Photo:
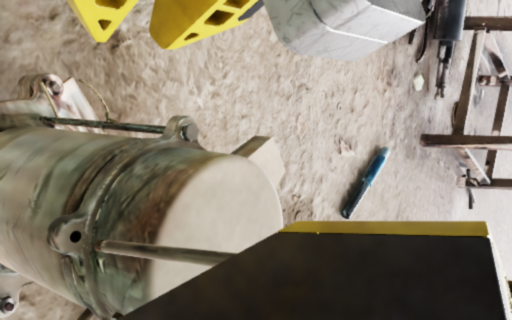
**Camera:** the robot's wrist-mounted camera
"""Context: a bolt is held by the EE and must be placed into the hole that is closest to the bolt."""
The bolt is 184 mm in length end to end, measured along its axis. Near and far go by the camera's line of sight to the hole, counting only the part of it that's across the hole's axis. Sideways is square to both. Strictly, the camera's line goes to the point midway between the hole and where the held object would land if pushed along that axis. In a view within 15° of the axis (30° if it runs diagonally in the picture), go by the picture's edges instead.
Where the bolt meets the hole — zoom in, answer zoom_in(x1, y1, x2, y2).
zoom_in(40, 180, 160, 300)
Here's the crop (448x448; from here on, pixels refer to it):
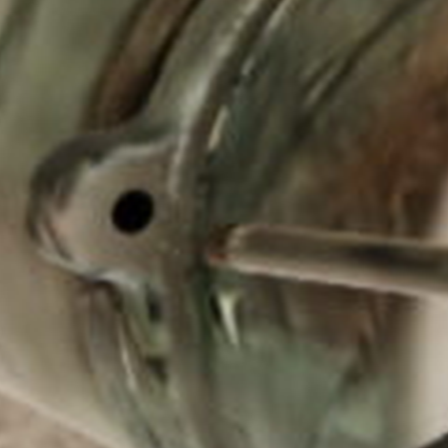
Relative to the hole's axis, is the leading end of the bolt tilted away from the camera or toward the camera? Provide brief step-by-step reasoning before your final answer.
If it were straight, the bolt would be seen about 36° from end-on
It's seen about 26° from end-on
Its tail end leans 36 - 26 = 10° toward the camera, so its leading end points away from the camera
Final answer: Away
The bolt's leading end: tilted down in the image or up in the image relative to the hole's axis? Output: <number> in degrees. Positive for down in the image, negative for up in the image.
6
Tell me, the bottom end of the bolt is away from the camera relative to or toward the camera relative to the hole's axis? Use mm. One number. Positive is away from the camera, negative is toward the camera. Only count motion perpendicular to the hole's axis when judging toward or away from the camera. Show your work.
Leading end at [218, 243], hole at [133, 211]
Gap along the axis ≈ 21.9 mm
Pushed straight in, it lands at [121, 208]
Its miss has a component of 12.0 px toward the camera
Scale that way ≈ 6.85 px/mm
Offset = 12.0 / 6.85 = 1.8 mm
Final answer: -1.8
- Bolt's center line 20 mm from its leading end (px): [299, 253]
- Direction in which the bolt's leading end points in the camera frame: [-0.68, 0.07, 0.73]
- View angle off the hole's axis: 33°
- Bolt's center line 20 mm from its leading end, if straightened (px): [319, 279]
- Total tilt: 12°
